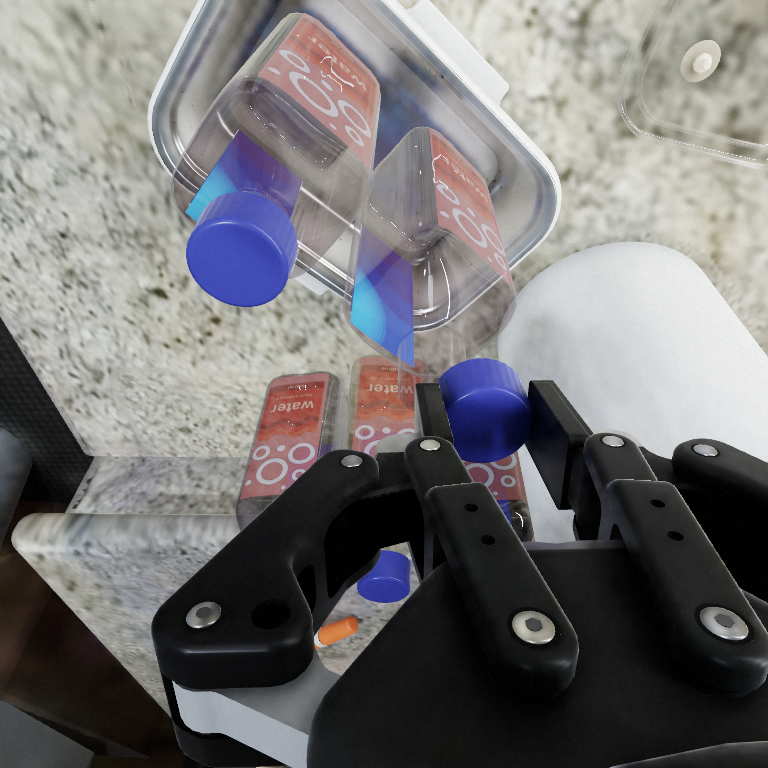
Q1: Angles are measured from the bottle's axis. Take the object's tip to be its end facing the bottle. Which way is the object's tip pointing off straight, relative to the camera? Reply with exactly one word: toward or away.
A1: away
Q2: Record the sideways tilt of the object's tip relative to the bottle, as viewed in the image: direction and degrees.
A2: Left, 4°
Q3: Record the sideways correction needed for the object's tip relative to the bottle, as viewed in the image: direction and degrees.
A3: Right, 4°
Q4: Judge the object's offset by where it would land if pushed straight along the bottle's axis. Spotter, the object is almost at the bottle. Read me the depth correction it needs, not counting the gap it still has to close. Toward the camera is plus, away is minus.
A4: -4.2 mm
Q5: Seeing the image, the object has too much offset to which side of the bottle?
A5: The right
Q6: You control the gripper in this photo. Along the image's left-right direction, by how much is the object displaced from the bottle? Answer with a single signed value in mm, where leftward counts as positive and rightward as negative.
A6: -14.7 mm
